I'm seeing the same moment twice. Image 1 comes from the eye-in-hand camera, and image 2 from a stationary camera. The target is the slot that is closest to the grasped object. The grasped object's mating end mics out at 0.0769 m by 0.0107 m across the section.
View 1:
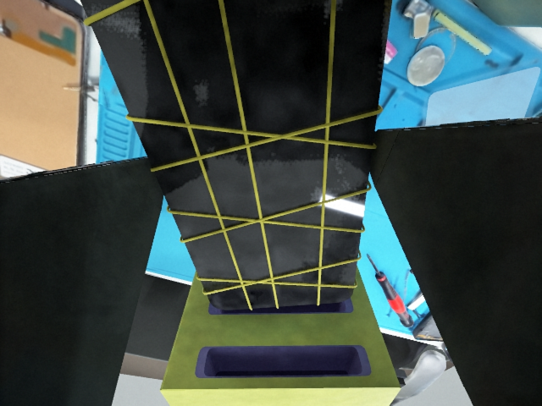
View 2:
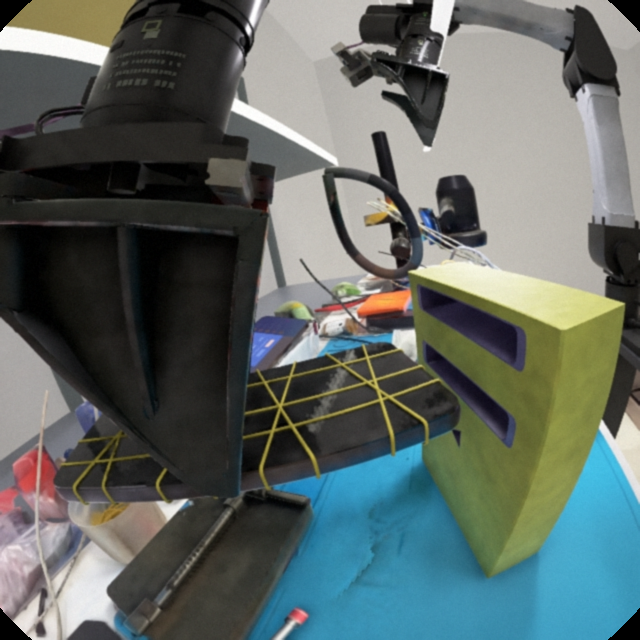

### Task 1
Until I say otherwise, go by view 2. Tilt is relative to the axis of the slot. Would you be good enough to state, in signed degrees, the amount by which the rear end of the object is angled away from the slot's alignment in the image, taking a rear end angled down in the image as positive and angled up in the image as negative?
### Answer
+2°

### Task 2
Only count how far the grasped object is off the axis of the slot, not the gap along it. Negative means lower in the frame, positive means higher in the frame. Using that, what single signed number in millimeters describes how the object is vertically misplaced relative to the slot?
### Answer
+9.7 mm

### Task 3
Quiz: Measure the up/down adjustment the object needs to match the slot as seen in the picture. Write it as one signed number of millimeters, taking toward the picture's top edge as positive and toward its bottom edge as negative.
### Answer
-9.7 mm

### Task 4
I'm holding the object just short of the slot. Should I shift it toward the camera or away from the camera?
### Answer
I should shift it away from the camera.

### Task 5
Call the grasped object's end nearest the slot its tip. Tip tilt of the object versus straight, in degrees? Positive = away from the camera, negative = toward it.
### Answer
+5°
